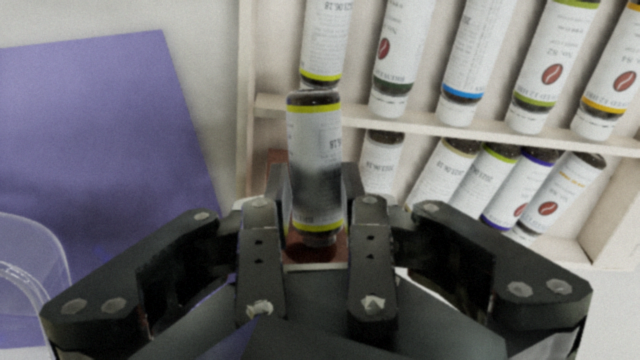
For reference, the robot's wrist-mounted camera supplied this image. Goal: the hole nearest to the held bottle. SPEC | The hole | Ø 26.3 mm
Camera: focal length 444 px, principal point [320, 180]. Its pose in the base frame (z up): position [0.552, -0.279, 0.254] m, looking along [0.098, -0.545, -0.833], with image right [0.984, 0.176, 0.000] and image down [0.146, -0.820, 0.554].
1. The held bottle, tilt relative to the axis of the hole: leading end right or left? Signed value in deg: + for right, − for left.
+12
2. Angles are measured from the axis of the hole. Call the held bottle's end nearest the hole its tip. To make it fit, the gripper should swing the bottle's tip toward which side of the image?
Left
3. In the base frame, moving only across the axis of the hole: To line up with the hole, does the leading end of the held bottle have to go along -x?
Yes
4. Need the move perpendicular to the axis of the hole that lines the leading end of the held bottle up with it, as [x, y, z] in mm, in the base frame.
[-3.5, -0.1, -1.6]
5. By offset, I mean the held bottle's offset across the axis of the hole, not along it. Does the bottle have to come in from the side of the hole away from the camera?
No
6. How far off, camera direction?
1.2 mm too close to the camera.
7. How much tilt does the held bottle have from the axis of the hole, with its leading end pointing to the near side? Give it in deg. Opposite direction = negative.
+15
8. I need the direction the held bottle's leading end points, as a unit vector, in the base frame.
[0.21, -0.94, 0.28]
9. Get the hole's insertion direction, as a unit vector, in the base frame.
[0.04, -1.00, 0.00]
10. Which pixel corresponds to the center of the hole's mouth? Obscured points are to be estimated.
[309, 246]
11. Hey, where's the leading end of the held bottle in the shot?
[318, 239]
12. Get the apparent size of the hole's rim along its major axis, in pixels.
55 px
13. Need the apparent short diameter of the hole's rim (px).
37 px
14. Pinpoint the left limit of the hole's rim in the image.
[282, 241]
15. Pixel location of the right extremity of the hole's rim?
[336, 251]
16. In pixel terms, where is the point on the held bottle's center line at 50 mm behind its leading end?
[314, 135]
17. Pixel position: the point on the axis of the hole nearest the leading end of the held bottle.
[311, 236]
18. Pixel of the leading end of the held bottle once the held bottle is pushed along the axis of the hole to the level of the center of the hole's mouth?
[317, 249]
